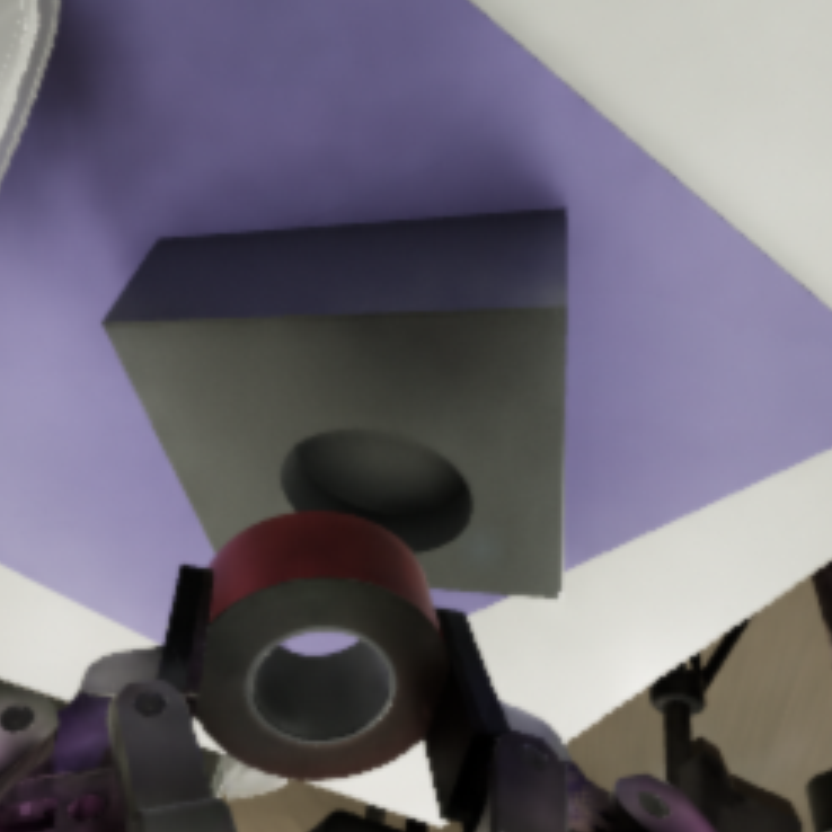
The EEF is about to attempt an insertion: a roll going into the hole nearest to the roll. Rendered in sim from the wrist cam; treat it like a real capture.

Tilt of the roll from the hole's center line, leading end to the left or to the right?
Left

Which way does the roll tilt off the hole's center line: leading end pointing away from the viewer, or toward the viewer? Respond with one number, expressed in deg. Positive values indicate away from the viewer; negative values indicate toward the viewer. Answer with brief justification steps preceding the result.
If it were straight, the roll would be seen about 61° from end-on
It's seen about 38° from end-on
Its tail end leans 61 - 38 = 23° toward the viewer, so its leading end points away from the viewer
=> 23

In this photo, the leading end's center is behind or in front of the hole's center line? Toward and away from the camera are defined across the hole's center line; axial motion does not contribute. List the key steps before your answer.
Leading end at (313, 608), hole at (373, 496)
Gap along the axis ≈ 43.0 mm
Pushed straight in, it lands at (350, 466)
Its miss has a component of 23.9 px toward the viewer
Scale that way ≈ 2.36 px/mm
Offset = 23.9 / 2.36 = 10.1 mm
=> In front

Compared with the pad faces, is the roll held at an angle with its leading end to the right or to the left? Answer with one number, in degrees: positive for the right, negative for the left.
0

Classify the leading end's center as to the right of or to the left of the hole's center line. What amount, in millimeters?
7.9 mm left

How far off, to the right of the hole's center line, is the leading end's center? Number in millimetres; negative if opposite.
-7.9
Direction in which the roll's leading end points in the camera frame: [-0.04, -0.40, 0.92]
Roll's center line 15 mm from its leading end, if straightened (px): (297, 669)
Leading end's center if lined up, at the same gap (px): (342, 638)
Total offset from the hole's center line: 12.8 mm
